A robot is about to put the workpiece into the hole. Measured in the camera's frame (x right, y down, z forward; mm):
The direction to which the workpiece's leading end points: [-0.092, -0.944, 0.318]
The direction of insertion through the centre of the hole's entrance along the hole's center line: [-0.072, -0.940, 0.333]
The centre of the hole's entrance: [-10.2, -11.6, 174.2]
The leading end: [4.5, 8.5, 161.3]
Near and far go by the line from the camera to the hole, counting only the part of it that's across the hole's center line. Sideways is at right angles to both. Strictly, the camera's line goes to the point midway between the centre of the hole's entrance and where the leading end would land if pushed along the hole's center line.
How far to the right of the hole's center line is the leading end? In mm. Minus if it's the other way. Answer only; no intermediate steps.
13.0
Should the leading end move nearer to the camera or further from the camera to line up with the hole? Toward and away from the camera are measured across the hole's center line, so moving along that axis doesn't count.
Further
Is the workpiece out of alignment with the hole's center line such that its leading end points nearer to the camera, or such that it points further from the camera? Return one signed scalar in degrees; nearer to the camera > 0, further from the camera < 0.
1
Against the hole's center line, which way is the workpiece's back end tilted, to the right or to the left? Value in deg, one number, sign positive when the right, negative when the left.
1
